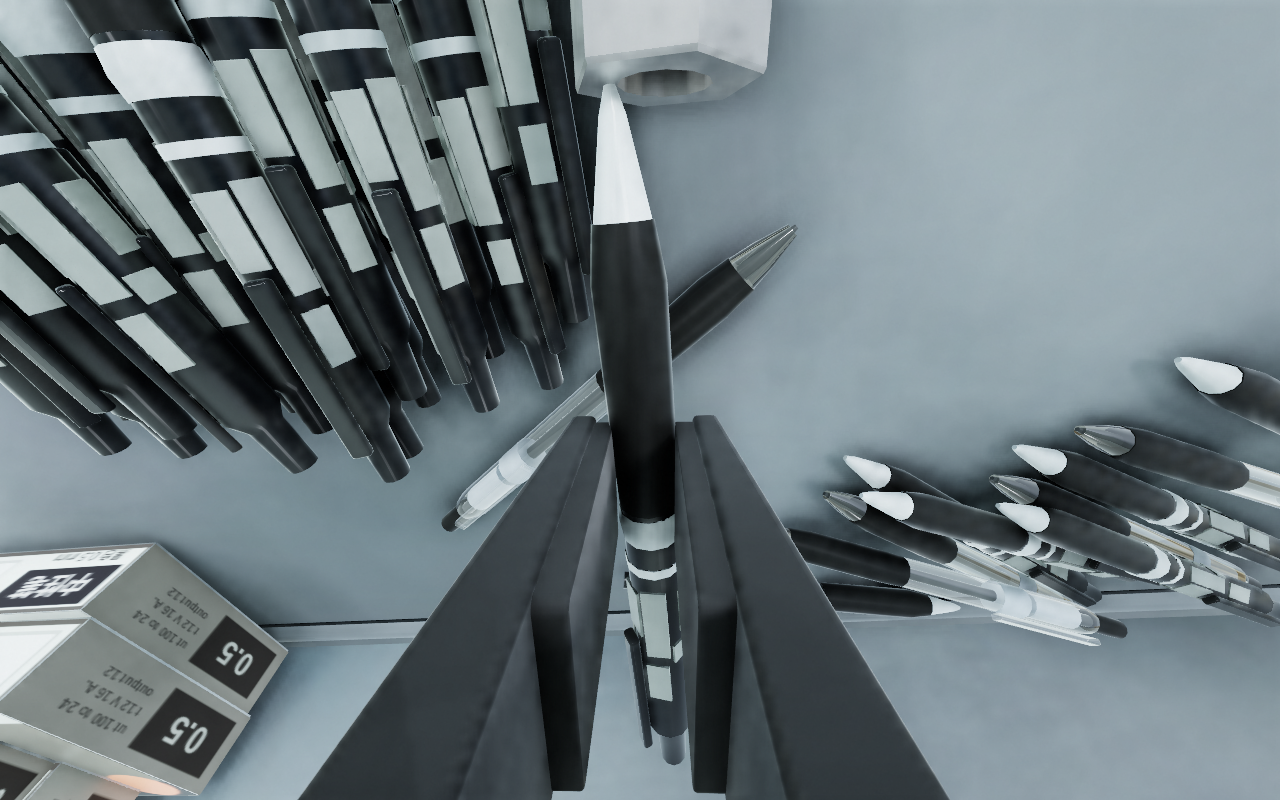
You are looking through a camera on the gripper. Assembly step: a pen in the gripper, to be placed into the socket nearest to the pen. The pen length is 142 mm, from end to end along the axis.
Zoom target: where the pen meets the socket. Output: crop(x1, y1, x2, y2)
crop(360, 40, 740, 420)
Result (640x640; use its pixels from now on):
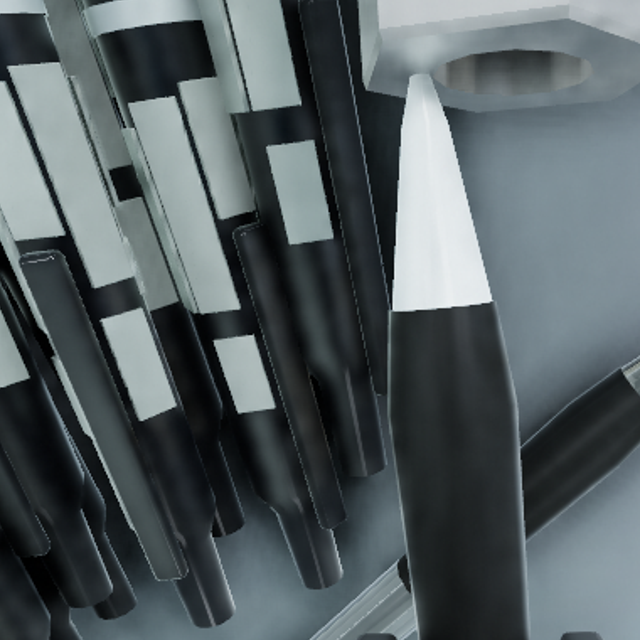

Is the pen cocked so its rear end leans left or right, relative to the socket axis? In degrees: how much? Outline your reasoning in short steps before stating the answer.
Leading end at x=419, y=76
30 mm back along its center line: x=459, y=489
If it were straight, that would be at x=435, y=493
The difference has a component of 24.5 px right
At about 11.41 px/mm, that's 24.5 / 11.41 = 2.1 mm
Its rear end leans asin(2.1 / 30) = 4° that way, so its leading end points left
Answer: Right, 4°

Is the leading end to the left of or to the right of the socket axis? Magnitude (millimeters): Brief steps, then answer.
Leading end at x=419, y=76, socket at x=513, y=74
Gap along the axis ≈ 0.6 mm
Pushed straight in, it lands at x=419, y=65
Its miss has a component of 93.8 px left
Scale that way ≈ 13.9 px/mm
Offset = 93.8 / 13.9 = 6.7 mm
Answer: Left, 6.7 mm

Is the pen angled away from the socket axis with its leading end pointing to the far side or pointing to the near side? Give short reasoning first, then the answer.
Leading end at x=419, y=76
30 mm back along its center line: x=459, y=489
If it were straight, that would be at x=435, y=493
The difference has a component of 2.5 px to the far side
At about 2.86 px/mm, that's 2.5 / 2.86 = 0.9 mm
Its rear end leans asin(0.9 / 30) = 2° that way, so its leading end points to the near side
Answer: Near side

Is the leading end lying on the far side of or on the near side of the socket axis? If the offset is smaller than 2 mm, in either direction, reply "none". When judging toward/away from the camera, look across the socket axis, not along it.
Near side
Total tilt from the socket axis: 4°
